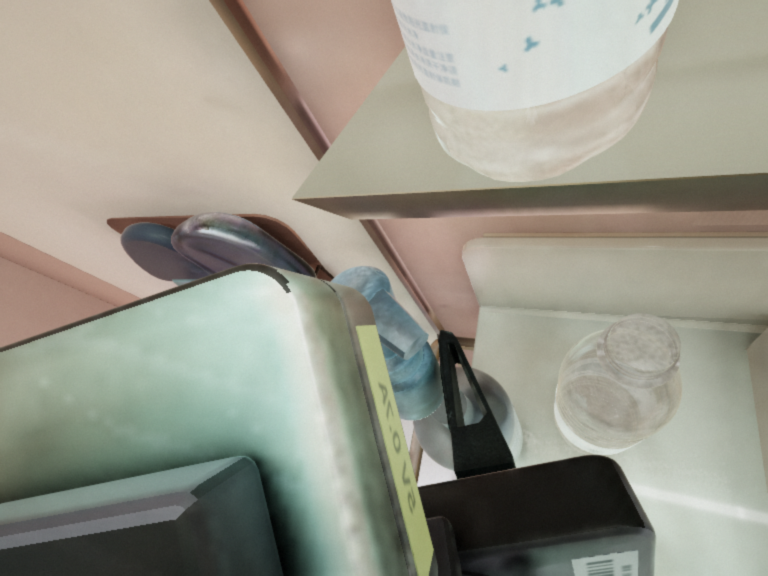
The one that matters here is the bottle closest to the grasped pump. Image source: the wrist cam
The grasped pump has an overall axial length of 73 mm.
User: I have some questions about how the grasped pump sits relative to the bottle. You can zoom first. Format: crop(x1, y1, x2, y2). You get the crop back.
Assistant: crop(340, 290, 550, 500)
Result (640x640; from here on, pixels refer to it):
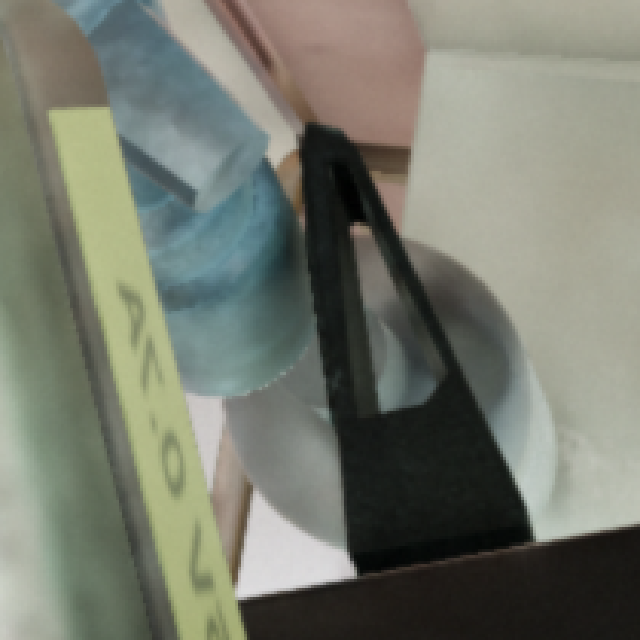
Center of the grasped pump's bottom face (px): (226, 301)
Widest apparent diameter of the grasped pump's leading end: 201 px
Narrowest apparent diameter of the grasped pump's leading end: 177 px
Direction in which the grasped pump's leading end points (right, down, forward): [0.34, 0.64, 0.69]
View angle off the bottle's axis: 15°
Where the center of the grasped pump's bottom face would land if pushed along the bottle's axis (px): (334, 384)
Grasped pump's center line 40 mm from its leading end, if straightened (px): (132, 228)

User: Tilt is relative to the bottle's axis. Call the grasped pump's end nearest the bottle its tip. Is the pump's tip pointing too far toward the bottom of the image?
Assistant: Yes

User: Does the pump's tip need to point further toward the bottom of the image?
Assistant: No

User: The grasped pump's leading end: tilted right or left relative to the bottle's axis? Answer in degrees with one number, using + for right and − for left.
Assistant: 0

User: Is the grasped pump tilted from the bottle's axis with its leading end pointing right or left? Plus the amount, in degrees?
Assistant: 0°

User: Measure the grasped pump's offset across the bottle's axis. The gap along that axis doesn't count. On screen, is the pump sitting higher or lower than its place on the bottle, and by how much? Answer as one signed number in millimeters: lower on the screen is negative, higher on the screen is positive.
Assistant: -7.0 mm
